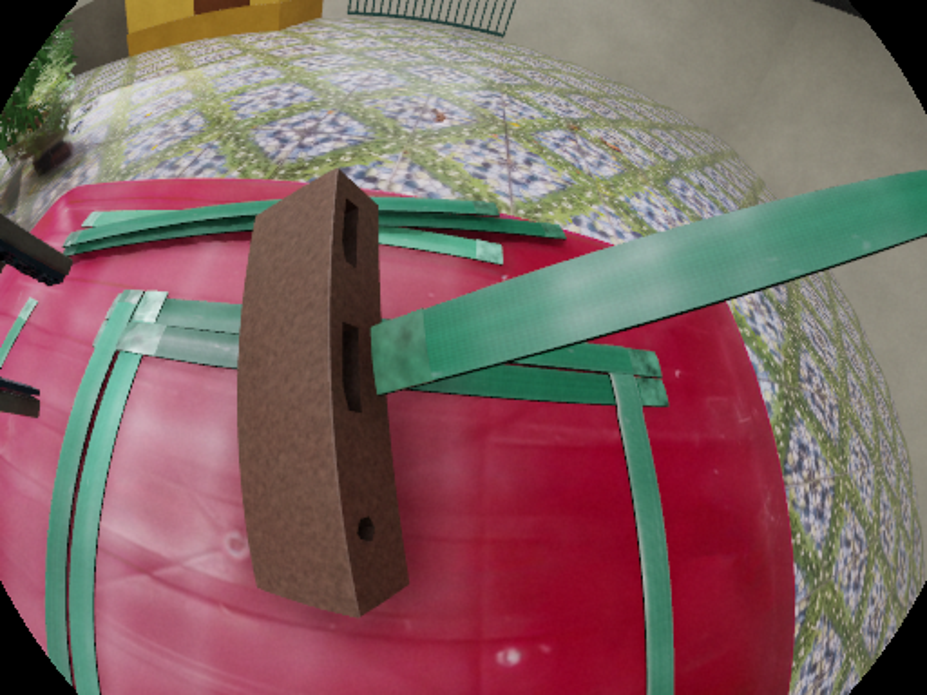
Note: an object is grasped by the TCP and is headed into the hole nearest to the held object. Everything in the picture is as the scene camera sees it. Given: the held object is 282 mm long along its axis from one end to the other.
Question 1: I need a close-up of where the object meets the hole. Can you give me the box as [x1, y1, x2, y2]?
[250, 220, 670, 640]
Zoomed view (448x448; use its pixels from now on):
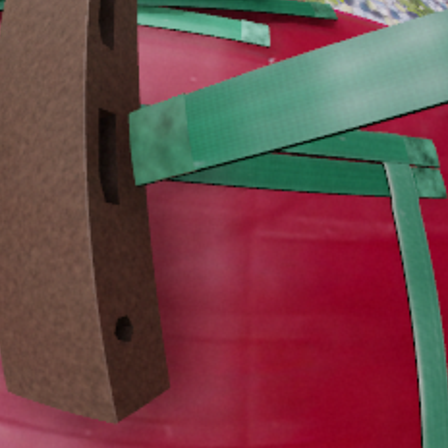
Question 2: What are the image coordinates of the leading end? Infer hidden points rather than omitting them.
(132, 148)
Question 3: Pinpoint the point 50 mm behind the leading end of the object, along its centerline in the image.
(381, 72)
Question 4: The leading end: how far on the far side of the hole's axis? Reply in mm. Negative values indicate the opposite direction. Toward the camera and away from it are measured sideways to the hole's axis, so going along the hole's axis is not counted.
0
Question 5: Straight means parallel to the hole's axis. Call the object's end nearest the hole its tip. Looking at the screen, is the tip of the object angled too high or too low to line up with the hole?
Too low
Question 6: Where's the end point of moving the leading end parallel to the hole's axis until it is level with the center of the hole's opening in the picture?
(108, 154)
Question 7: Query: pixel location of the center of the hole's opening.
(107, 155)
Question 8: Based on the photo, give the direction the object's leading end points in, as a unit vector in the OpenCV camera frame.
[-0.89, 0.26, 0.38]
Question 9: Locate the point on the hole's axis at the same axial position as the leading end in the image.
(132, 149)
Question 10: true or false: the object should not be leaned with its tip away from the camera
true
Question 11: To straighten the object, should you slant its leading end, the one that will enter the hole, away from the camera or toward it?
toward
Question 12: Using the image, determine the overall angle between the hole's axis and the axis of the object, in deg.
5 deg
